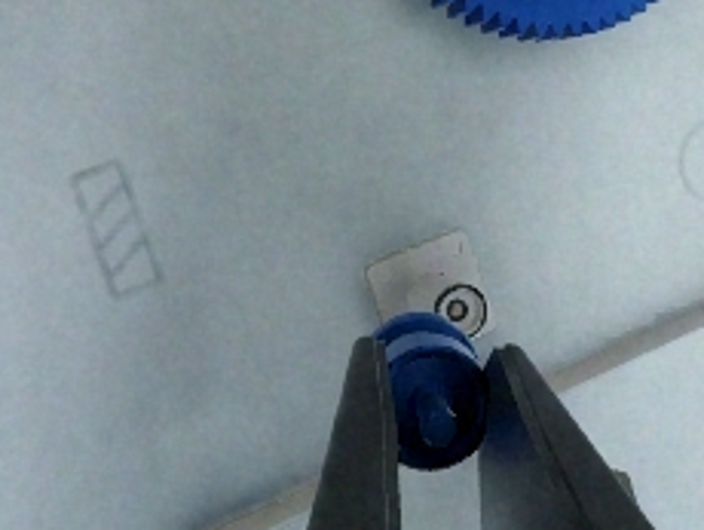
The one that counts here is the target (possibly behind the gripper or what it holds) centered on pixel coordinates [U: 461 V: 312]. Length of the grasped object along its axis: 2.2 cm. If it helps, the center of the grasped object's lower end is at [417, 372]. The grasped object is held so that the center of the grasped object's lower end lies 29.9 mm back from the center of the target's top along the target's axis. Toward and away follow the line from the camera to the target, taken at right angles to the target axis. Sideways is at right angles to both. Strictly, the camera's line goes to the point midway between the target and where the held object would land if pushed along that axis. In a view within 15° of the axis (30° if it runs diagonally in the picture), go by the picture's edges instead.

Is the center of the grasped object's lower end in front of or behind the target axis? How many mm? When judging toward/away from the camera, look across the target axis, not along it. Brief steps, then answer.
Leading end at [417, 372], target at [461, 312]
Gap along the axis ≈ 29.9 mm
Pushed straight on, it lands at [361, 330]
Its miss has a component of 78.4 px toward the viewer
Scale that way ≈ 6.5 px/mm
Offset = 78.4 / 6.5 = 12.1 mm
Final answer: in front, 12.1 mm

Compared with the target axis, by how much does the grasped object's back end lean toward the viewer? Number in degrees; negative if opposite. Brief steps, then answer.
Leading end at [417, 372]
20 mm back along its center line: [437, 423]
If it were straight, that would be at [470, 411]
The difference has a component of 21.6 px toward the viewer
At about 9.16 px/mm, that's 21.6 / 9.16 = 2.4 mm
Its back end leans asin(2.4 / 20) = 7° that way, so its leading end points away from the viewer
Final answer: 7

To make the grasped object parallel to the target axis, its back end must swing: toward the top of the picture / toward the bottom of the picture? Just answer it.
up
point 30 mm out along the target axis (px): [536, 348]
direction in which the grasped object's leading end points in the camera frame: [-0.13, 0.00, 0.99]
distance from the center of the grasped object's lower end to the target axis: 15.4 mm
